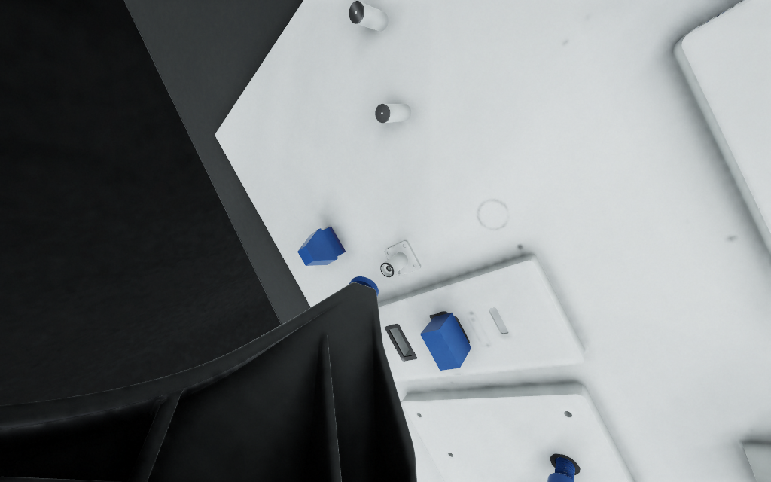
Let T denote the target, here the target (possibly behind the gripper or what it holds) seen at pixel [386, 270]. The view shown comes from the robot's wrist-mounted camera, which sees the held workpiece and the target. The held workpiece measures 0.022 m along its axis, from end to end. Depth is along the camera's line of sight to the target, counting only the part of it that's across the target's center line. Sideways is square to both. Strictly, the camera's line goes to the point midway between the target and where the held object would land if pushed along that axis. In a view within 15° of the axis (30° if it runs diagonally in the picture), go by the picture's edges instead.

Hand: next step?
Swing the held workpiece's rear end 18° up in the image and 2° farther from the camera, pivoting on its leading end. Then guide it straight on.

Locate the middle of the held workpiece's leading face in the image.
(364, 287)

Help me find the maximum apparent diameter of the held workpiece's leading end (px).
31

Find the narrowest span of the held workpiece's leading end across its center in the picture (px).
21

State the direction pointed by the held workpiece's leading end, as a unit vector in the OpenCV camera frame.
[0.31, -0.54, 0.79]

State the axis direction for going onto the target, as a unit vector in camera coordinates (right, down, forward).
[0.54, -0.33, 0.78]

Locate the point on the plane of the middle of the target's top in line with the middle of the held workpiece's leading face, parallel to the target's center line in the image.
(387, 270)

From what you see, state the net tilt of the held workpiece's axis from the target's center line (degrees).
18
